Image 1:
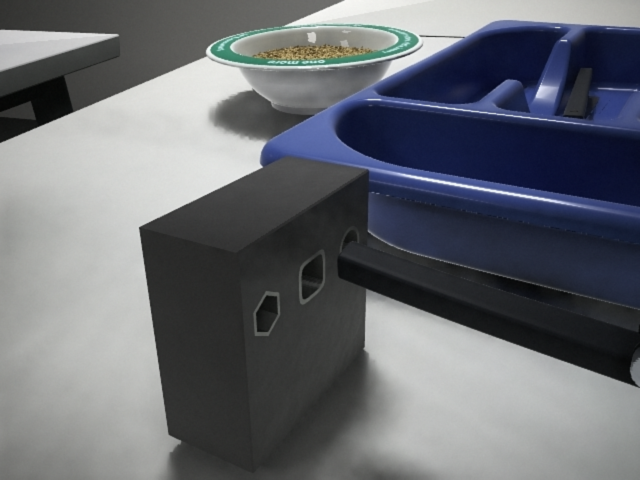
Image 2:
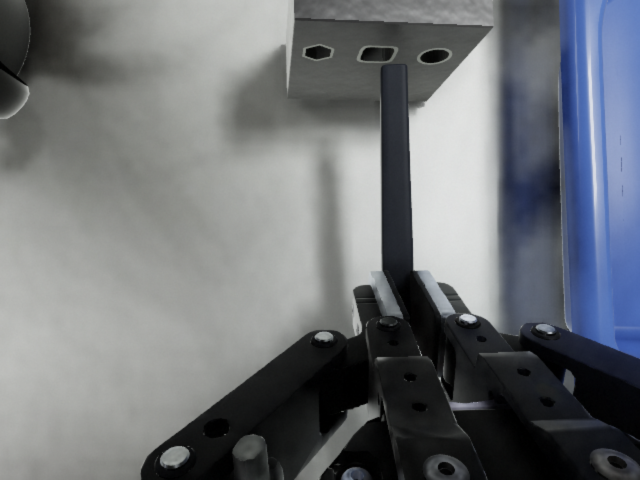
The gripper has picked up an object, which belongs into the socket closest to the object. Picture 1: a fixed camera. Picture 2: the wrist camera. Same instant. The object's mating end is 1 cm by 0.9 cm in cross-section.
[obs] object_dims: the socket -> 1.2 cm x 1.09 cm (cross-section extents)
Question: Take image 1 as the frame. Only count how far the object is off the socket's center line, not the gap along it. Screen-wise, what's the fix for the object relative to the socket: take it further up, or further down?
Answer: Take it further down on the screen.

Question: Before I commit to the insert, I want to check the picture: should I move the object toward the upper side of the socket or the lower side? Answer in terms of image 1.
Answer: Move it toward the lower side in the picture.

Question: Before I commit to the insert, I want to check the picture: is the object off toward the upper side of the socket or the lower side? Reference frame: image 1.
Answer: It's off toward the upper side in the picture.

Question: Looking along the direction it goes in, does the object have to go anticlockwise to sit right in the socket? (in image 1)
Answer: No

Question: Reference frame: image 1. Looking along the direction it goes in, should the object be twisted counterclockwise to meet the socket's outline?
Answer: No.

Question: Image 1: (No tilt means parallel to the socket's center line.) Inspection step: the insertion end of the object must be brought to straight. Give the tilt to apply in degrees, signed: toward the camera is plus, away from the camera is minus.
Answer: -3°

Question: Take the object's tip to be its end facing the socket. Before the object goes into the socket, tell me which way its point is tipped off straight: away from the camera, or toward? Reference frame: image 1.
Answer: Toward

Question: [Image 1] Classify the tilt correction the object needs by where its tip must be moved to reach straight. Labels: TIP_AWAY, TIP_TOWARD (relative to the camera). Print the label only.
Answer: TIP_AWAY

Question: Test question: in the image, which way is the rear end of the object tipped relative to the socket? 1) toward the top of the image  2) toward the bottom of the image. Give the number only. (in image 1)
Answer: 2

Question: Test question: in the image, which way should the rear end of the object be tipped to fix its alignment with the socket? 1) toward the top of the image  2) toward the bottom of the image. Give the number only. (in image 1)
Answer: 1

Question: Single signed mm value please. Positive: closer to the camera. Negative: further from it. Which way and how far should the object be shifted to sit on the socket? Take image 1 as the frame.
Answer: 1.2
